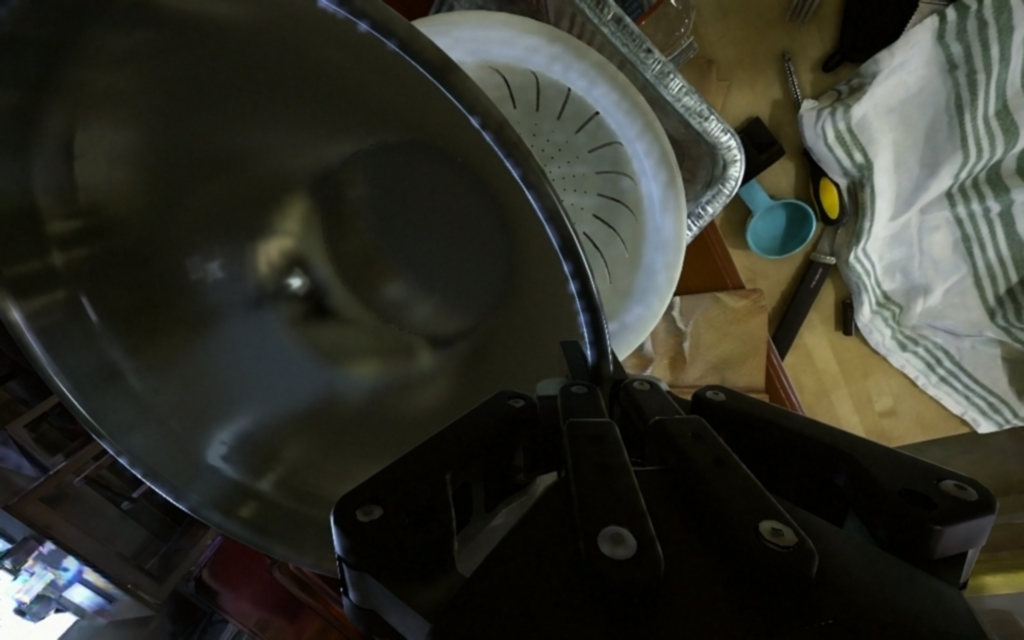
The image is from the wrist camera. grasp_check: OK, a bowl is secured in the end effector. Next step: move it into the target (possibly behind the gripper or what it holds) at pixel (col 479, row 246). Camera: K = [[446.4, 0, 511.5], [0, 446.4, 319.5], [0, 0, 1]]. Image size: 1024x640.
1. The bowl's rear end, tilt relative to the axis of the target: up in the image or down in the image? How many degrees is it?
up, 4°
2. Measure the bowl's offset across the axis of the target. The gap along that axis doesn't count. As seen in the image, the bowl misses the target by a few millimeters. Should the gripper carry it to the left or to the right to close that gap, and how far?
To the right, 34 mm
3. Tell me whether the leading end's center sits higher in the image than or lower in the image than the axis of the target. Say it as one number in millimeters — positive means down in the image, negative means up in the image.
-9
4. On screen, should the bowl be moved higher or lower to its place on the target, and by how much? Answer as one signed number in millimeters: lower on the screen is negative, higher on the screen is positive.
-9 mm
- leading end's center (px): (413, 247)
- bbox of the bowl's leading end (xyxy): [318, 135, 515, 337]
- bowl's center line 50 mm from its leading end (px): (374, 278)
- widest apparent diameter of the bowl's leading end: 218 px
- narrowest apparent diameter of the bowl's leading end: 179 px
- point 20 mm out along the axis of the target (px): (470, 258)
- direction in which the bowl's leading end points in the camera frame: [0.23, -0.46, 0.85]
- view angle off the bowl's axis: 32°
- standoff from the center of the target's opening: 31 mm
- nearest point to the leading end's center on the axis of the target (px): (465, 265)
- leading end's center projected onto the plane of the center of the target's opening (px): (432, 230)
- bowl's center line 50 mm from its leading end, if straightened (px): (375, 283)
